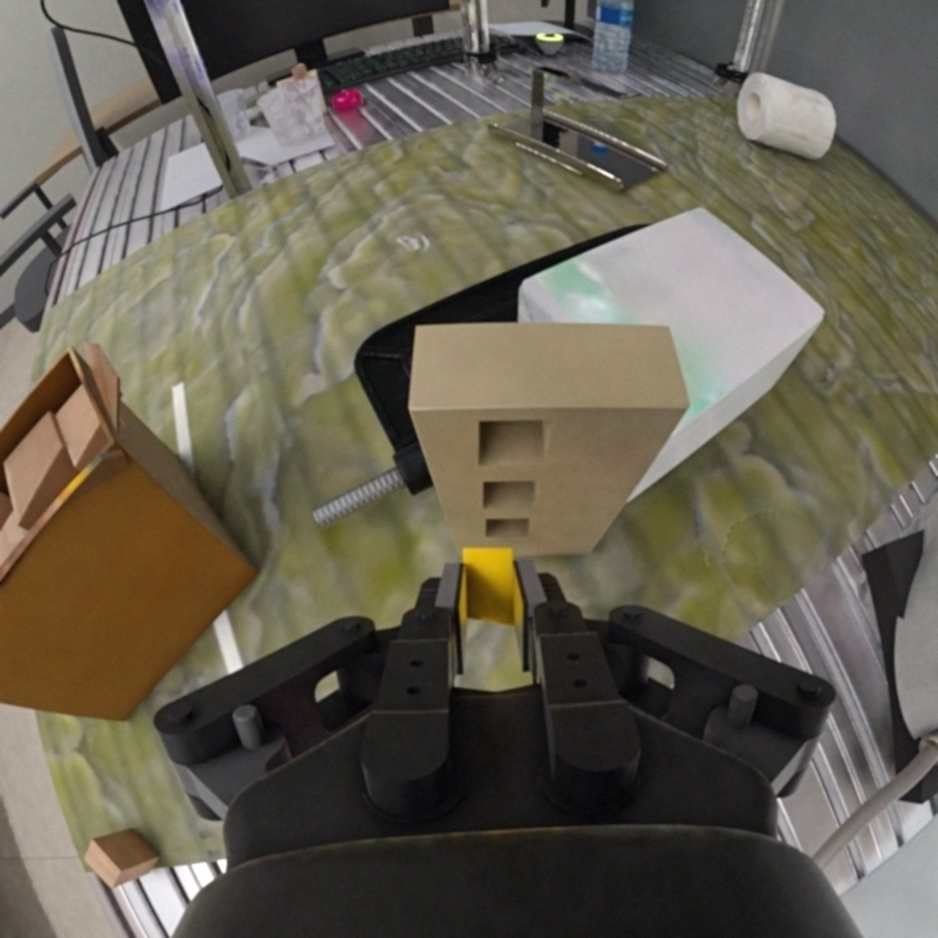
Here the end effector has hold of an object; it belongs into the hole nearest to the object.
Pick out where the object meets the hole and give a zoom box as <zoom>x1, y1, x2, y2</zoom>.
<zoom>400, 430, 600, 630</zoom>
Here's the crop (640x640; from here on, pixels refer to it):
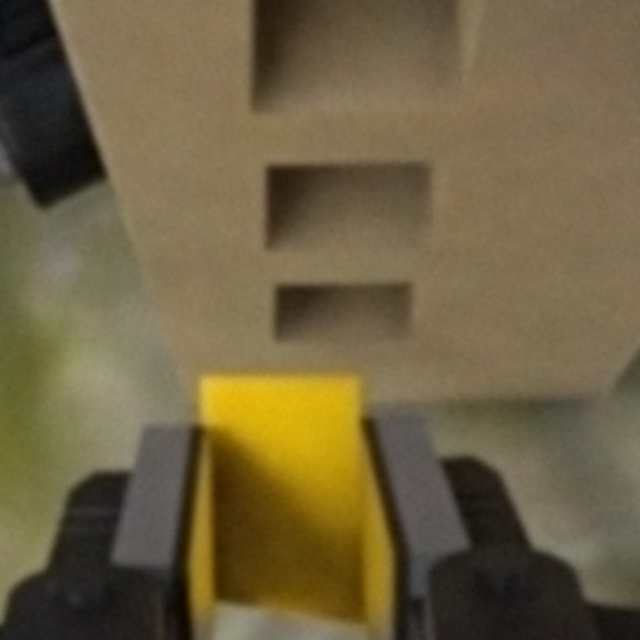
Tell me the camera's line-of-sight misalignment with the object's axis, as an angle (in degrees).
82.5°
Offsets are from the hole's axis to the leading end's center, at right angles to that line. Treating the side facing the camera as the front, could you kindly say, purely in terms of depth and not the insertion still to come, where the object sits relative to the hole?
Behind it
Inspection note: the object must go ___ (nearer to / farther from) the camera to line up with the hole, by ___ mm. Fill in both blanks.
Nearer to, 4.2 mm
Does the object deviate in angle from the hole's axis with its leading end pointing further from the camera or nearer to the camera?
Nearer
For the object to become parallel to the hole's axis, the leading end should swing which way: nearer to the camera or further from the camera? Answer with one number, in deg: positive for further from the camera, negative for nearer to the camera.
6.4
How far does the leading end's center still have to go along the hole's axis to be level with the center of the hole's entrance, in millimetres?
20.2 mm
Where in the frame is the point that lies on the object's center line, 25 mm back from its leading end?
x=281, y=610
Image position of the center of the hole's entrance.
x=351, y=210
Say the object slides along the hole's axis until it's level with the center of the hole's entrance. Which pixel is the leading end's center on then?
x=281, y=224
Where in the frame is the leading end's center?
x=282, y=390
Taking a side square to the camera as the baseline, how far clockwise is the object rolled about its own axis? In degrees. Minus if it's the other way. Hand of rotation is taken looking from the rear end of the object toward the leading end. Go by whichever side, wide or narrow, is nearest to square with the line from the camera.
-0.6
